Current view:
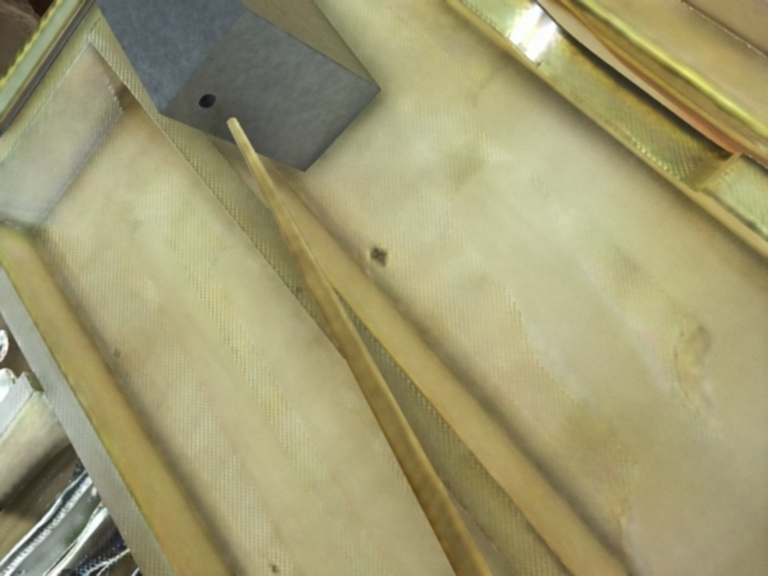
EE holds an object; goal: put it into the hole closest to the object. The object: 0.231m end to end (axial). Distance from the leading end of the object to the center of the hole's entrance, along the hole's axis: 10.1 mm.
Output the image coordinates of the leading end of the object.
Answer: (231, 121)
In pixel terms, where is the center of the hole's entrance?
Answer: (207, 101)
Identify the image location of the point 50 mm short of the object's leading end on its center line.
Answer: (299, 248)
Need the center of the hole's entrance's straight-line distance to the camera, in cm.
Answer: 26.3 cm
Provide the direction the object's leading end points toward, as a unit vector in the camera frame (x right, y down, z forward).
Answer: [-0.45, -0.77, 0.45]
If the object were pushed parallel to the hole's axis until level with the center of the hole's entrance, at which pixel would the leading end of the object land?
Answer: (218, 99)
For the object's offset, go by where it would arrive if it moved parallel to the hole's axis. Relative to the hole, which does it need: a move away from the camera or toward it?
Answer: toward
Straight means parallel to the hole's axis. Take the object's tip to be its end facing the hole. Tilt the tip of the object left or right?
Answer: Left
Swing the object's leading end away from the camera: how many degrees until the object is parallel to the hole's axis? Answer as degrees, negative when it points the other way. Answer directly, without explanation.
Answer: 0
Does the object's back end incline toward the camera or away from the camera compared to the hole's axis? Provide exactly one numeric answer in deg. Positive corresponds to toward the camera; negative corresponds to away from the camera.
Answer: 0
